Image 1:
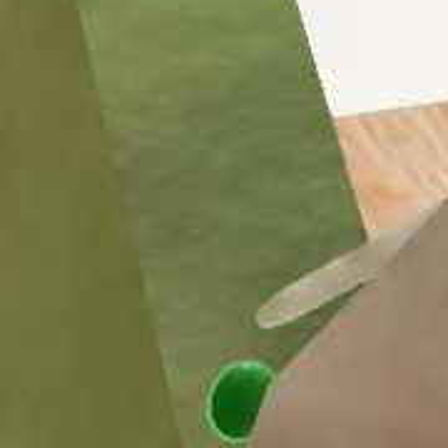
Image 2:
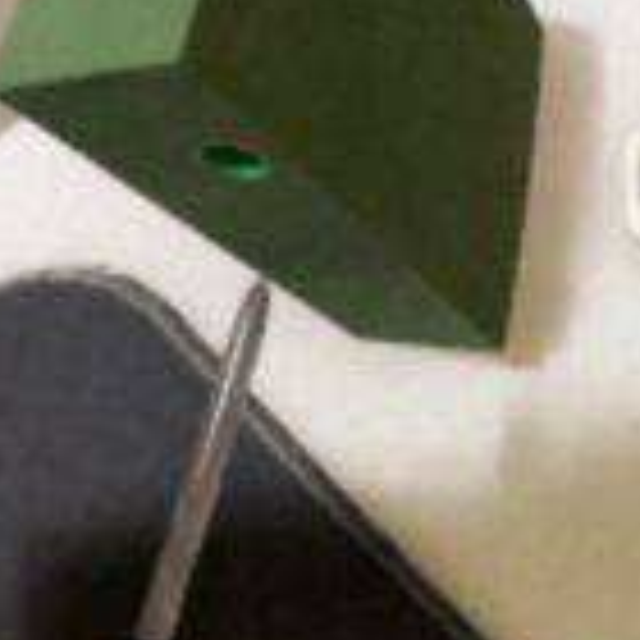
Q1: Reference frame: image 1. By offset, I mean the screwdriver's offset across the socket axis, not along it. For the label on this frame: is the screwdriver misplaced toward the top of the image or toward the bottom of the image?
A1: Top
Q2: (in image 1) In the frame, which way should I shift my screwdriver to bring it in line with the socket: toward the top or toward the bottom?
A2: bottom
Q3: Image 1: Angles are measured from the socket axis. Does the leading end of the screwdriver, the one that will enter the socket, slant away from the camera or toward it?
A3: toward
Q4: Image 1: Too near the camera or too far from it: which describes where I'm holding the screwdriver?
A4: Too near the camera.
